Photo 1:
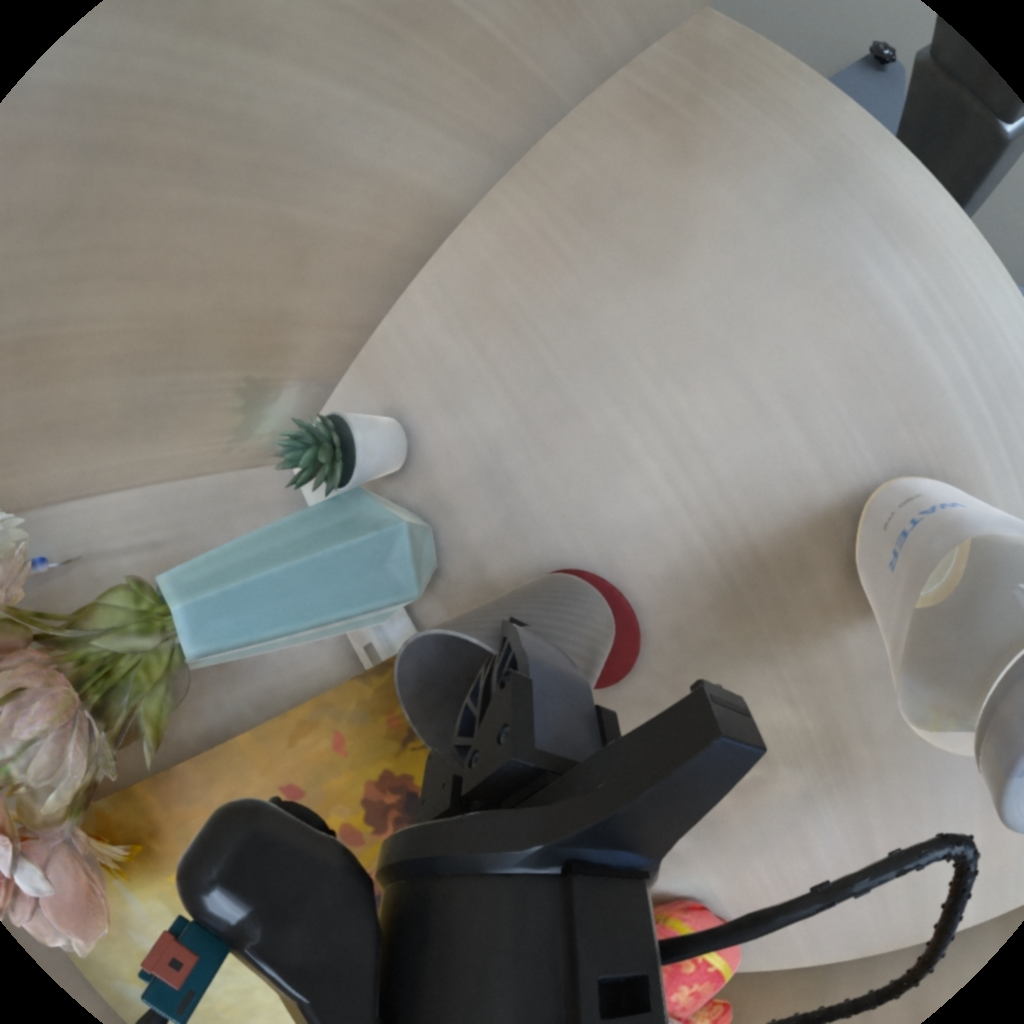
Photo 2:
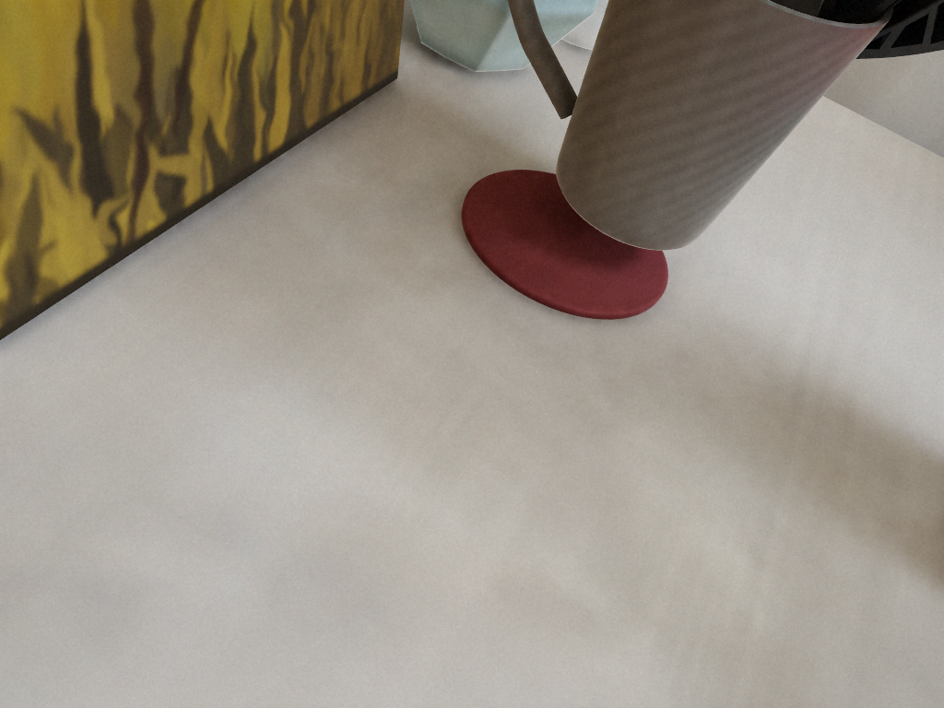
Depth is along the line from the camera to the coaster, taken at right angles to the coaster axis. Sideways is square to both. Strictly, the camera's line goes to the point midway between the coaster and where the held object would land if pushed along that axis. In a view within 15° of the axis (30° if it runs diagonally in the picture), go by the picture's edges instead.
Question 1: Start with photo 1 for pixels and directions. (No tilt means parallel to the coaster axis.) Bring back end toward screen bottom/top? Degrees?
Toward screen top, 3°
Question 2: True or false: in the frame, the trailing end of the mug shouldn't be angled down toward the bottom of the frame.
True
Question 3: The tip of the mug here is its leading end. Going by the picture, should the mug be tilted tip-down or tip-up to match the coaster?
tip-down
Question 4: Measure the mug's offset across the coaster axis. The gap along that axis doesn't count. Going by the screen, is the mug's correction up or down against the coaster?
The correction is down on the screen.
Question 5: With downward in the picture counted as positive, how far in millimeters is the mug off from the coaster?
-10.2 mm
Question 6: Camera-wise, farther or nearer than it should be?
Nearer
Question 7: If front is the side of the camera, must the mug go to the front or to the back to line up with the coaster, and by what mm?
To the back, 16.4 mm.
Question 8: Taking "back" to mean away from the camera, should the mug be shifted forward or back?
back
